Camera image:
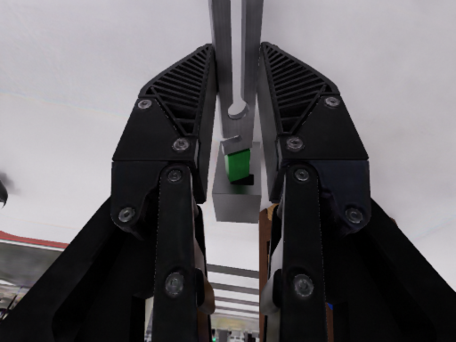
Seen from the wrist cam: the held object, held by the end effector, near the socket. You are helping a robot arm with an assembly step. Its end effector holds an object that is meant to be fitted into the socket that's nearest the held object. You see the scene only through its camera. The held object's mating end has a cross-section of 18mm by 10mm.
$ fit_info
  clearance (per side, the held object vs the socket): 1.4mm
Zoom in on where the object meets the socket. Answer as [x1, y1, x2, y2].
[170, 90, 290, 210]
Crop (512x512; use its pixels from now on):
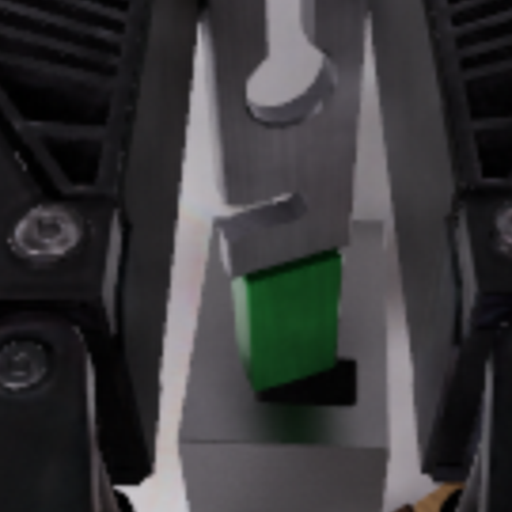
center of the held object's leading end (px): (287, 362)
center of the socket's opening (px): (306, 380)
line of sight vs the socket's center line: 39.2°
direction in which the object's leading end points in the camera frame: [0.04, 0.57, 0.82]
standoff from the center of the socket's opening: 4 mm
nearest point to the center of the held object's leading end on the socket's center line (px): (306, 368)
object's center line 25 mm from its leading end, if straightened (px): (285, 274)
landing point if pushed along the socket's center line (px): (287, 374)
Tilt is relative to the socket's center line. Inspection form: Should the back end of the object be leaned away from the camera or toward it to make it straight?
The back end should be leaned 6.6° away from the camera.
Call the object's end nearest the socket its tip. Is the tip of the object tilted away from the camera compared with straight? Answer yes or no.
yes
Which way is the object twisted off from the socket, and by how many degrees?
Counterclockwise, 23.6°
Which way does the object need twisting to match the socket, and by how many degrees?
Clockwise, 23.6°
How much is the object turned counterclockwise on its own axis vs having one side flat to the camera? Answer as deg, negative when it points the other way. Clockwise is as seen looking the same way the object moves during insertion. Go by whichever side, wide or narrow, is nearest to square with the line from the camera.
+20.0
